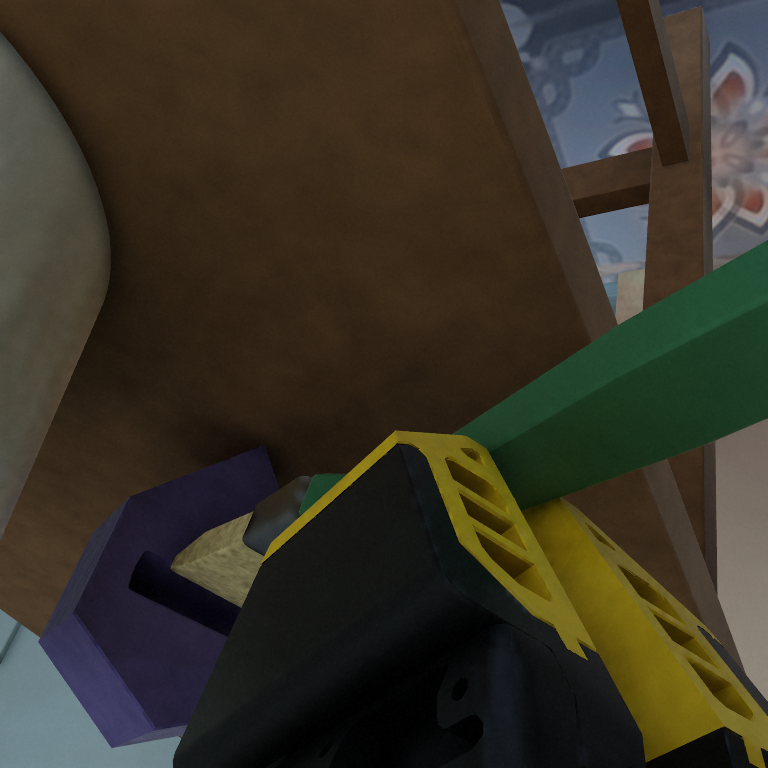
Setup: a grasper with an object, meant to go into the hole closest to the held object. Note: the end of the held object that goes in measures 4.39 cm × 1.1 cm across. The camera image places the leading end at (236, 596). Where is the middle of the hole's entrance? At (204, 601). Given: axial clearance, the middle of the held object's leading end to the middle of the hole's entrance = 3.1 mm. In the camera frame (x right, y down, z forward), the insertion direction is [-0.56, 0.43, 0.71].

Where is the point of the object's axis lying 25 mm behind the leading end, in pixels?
(273, 577)

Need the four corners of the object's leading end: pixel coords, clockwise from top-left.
(176, 553), (300, 621), (293, 637), (168, 569)

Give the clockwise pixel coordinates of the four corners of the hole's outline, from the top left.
(143, 548), (276, 614), (263, 654), (125, 587)

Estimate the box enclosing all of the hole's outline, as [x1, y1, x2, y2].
[125, 548, 276, 654]

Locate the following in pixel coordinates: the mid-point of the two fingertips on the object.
(493, 485)

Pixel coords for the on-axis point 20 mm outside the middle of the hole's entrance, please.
(234, 583)

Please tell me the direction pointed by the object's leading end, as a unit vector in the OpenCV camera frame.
[-0.54, 0.38, 0.75]

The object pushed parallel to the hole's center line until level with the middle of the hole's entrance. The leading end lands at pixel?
(231, 598)

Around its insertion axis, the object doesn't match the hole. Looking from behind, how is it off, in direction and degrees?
Clockwise by 2°

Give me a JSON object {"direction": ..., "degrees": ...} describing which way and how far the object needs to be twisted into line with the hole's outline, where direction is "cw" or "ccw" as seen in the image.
{"direction": "ccw", "degrees": 2}

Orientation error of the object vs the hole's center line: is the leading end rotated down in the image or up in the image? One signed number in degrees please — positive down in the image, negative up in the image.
-2

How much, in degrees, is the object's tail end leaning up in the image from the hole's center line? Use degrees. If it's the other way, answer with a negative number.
-2

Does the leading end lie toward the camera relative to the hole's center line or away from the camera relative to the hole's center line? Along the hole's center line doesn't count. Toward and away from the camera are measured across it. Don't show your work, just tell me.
Away

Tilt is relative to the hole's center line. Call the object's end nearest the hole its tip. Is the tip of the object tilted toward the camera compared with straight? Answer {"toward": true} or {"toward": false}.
{"toward": false}

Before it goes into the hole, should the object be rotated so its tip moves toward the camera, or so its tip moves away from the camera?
It should be rotated so its tip moves toward the camera.

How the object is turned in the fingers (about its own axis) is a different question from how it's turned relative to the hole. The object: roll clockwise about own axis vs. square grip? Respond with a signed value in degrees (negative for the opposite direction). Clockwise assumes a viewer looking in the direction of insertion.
2
